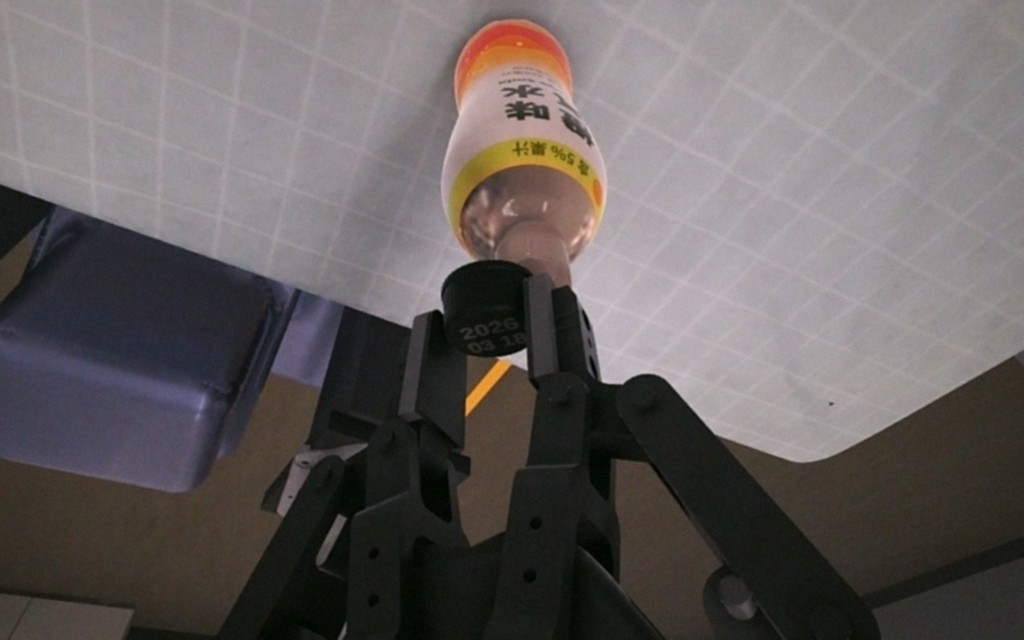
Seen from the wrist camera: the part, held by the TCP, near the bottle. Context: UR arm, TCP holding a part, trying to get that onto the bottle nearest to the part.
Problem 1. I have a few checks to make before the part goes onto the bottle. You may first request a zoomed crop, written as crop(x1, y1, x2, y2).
crop(330, 130, 640, 440)
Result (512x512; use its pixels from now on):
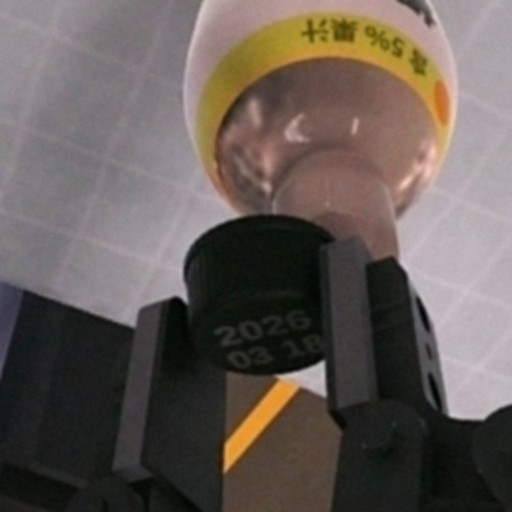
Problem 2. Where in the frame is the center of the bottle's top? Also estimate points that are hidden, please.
(336, 261)
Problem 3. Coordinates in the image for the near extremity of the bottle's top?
(335, 210)
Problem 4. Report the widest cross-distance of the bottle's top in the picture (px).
124 px
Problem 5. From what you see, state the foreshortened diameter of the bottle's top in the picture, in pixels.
95 px
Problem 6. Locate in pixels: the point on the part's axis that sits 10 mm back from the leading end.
(267, 308)
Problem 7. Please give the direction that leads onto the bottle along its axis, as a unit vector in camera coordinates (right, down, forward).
[-0.04, -0.70, 0.72]
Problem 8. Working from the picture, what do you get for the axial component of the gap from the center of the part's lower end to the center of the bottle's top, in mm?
5.7 mm
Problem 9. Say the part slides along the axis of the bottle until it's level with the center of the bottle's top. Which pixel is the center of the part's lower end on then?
(264, 246)
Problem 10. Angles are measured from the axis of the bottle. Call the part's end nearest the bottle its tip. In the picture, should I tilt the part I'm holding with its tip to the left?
No
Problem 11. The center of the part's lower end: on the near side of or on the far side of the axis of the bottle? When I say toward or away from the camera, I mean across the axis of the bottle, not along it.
Near side
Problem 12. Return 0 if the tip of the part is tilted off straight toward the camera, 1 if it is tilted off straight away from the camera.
0
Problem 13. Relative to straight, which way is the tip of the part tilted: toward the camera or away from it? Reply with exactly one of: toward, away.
toward
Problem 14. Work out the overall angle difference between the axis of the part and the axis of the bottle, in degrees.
12 deg
